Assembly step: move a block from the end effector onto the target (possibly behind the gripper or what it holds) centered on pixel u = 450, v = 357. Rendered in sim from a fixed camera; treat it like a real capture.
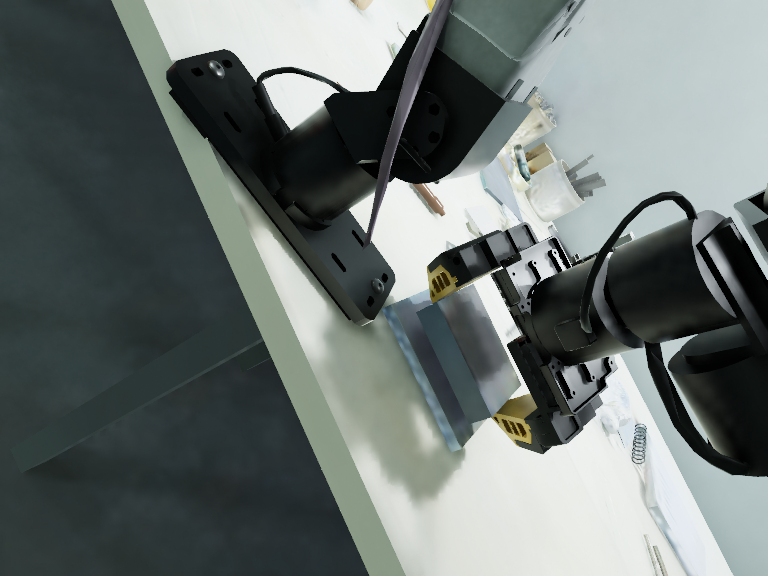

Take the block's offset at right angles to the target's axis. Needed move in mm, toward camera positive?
-9.2 mm

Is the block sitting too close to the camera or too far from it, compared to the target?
Too close

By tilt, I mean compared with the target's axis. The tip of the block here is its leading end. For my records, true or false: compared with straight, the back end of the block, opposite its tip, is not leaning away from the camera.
True

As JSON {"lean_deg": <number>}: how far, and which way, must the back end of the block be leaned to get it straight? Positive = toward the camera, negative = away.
{"lean_deg": -4}
